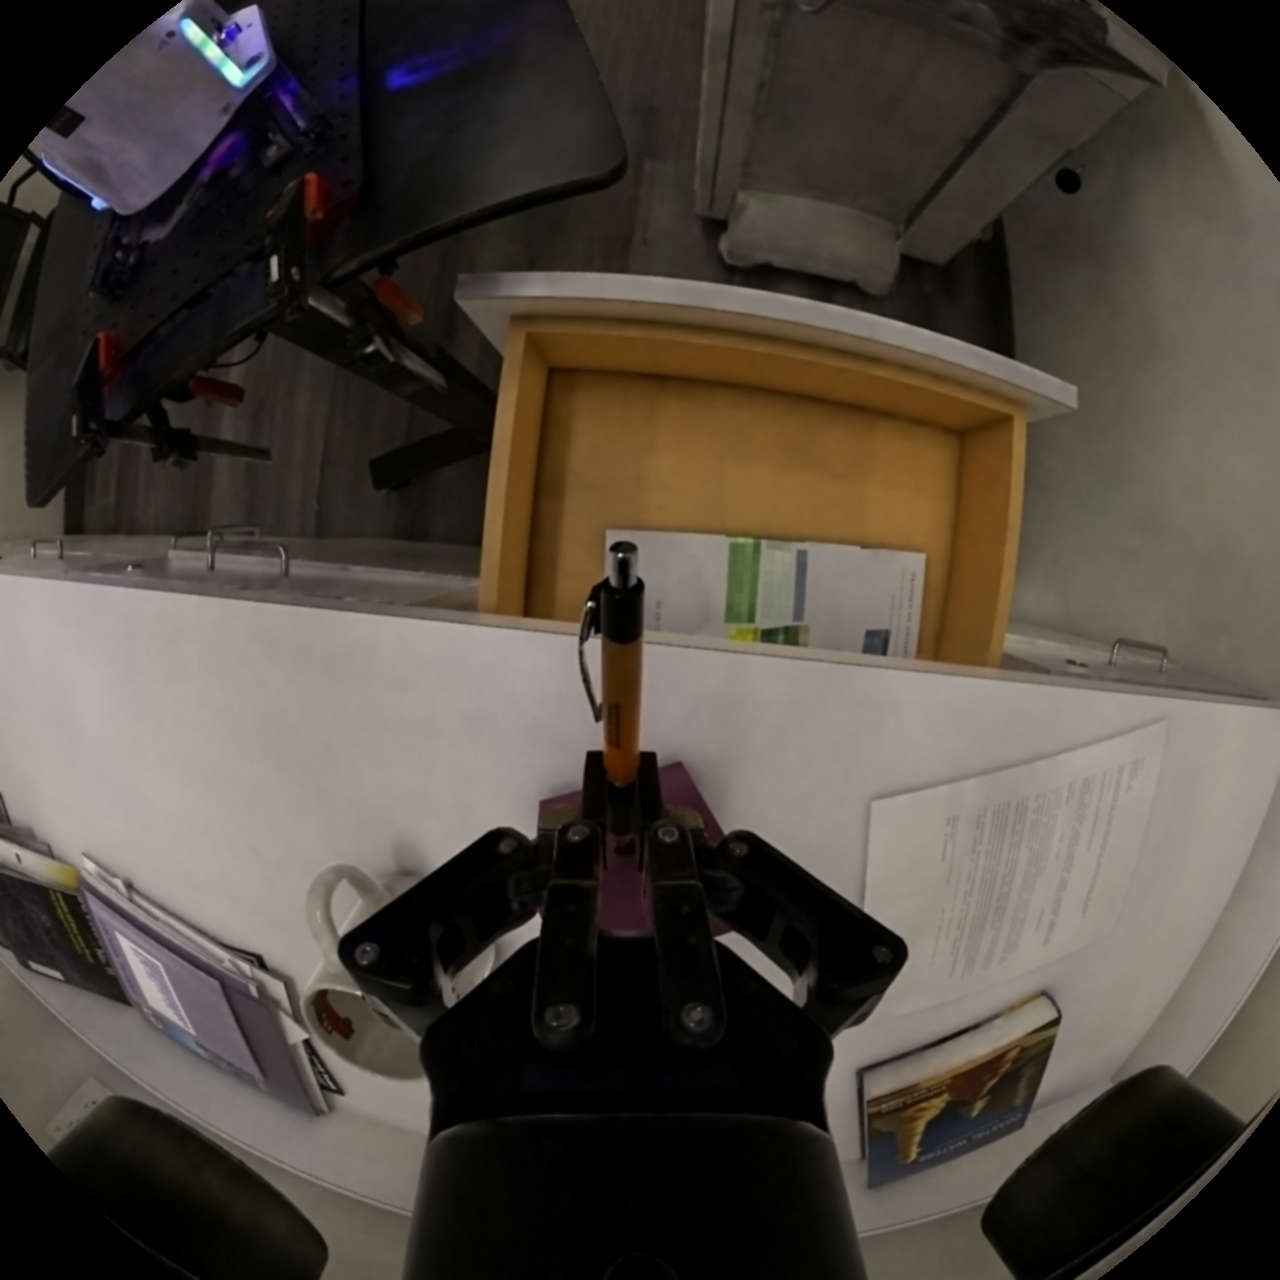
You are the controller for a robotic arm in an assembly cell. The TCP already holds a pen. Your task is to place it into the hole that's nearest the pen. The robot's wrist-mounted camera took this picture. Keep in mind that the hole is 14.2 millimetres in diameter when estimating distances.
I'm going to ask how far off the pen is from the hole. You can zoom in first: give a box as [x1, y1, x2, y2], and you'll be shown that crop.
[540, 760, 690, 910]
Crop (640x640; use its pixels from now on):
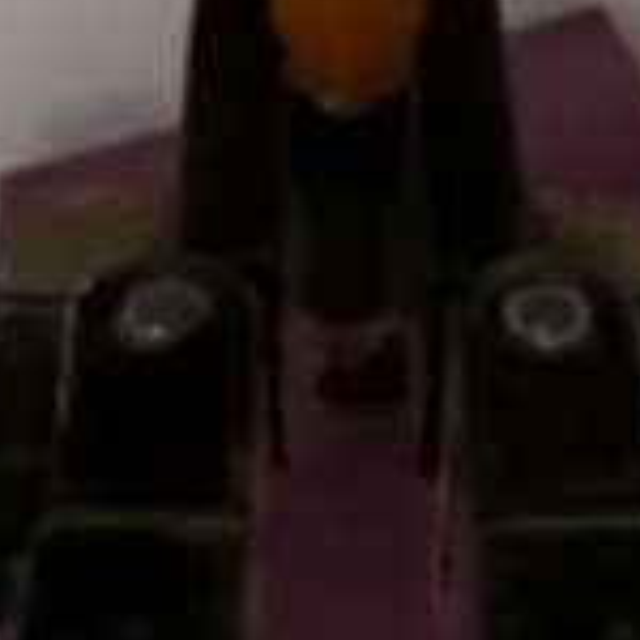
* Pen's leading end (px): (346, 355)
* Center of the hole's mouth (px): (384, 370)
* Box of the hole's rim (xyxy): [314, 330, 454, 411]
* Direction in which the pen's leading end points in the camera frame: [-0.03, 0.75, 0.66]
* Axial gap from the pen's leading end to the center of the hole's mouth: 4.1 mm
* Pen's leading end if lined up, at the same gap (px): (373, 336)
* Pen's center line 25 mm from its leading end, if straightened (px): (274, 132)
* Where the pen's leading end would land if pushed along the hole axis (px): (357, 390)
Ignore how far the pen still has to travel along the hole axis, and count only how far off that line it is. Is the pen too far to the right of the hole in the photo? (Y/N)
N
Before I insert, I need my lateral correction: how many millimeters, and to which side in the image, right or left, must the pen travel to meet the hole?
3.1 mm, right
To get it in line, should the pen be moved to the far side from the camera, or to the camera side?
To the far side from the camera, 2.1 mm.
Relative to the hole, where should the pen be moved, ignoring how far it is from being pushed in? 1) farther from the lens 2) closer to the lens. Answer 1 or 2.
1
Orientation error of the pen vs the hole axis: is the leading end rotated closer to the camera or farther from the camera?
Farther
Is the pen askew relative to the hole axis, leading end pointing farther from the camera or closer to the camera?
Farther
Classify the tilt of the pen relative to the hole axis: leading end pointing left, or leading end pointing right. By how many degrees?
8° left
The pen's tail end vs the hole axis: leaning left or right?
Right
